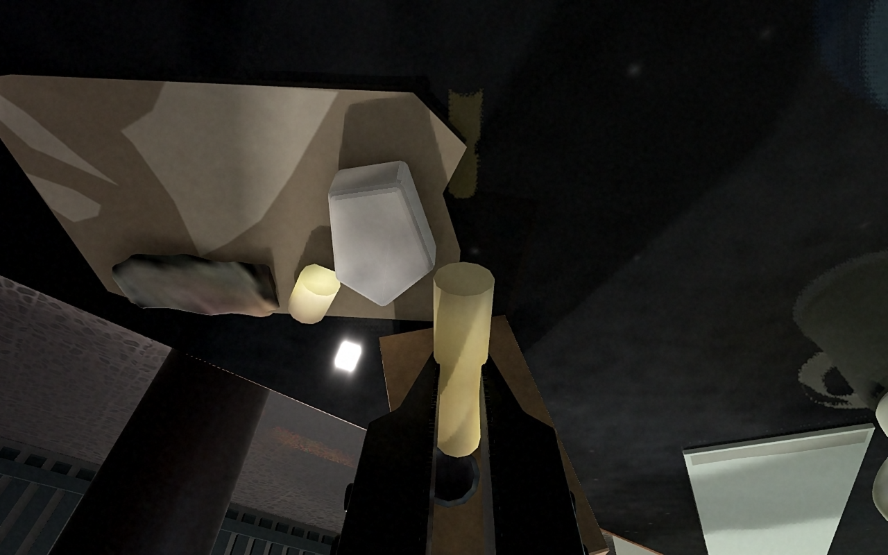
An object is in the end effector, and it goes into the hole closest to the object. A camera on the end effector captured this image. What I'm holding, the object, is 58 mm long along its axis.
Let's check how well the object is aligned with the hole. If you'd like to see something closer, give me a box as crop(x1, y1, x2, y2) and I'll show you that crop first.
crop(340, 310, 580, 550)
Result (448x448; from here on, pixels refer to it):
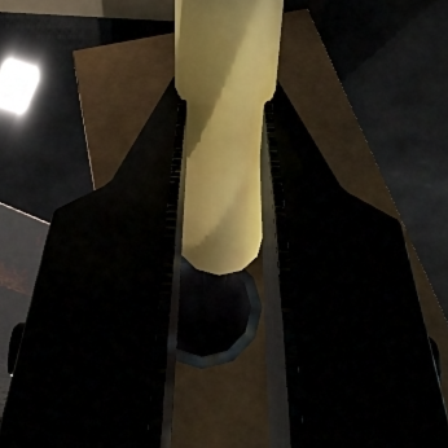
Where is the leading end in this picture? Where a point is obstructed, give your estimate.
(219, 236)
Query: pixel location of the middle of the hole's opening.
(203, 305)
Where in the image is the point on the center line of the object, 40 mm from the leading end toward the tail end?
(226, 51)
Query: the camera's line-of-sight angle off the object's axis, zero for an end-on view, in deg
36°
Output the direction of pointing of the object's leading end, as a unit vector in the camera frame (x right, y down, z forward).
[-0.01, 0.83, 0.56]
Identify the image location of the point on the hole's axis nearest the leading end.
(205, 253)
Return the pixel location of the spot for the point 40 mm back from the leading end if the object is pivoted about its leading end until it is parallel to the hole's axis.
(228, 92)
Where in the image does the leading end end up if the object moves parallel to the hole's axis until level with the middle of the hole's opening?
(215, 289)
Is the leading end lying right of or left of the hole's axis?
Right
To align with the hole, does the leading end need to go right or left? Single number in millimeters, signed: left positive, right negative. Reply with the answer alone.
2.1
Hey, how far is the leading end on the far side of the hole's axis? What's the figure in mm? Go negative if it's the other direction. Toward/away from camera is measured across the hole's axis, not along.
3.0
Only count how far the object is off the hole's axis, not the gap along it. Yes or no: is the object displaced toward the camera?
No
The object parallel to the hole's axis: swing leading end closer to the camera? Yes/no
No
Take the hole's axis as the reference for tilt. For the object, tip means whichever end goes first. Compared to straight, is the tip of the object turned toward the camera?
Yes
